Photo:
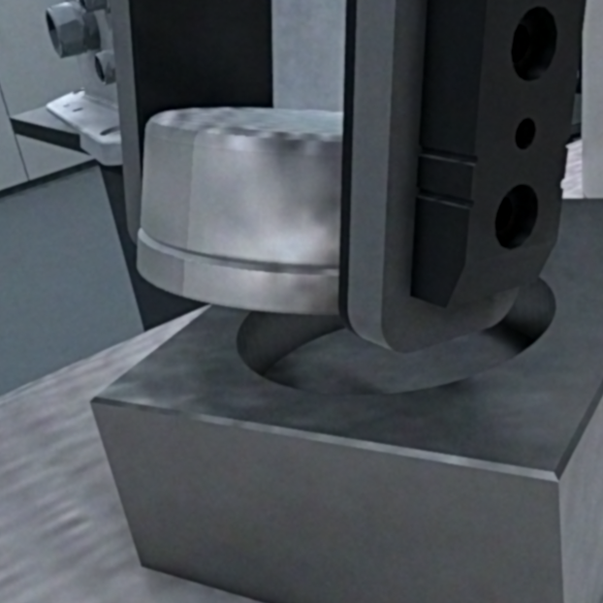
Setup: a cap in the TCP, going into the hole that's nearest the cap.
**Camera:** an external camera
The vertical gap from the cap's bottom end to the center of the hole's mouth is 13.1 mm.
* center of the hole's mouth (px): [390, 314]
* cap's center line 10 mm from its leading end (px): [299, 193]
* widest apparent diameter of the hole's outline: 322 px
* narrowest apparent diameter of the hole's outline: 136 px
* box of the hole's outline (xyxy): [236, 252, 556, 394]
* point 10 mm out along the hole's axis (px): [381, 250]
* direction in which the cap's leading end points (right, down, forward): [-0.04, 0.94, 0.34]
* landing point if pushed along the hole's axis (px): [310, 359]
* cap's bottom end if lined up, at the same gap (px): [378, 229]

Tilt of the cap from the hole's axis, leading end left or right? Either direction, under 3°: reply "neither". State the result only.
left

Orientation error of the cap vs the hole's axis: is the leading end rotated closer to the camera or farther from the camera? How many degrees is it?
8° closer

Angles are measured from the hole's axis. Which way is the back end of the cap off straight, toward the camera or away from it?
Away from the camera, by 8°.

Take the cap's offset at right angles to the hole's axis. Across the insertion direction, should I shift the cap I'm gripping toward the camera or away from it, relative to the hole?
I should shift it away from the camera.

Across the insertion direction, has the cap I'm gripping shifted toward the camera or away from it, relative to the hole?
It has shifted toward the camera.
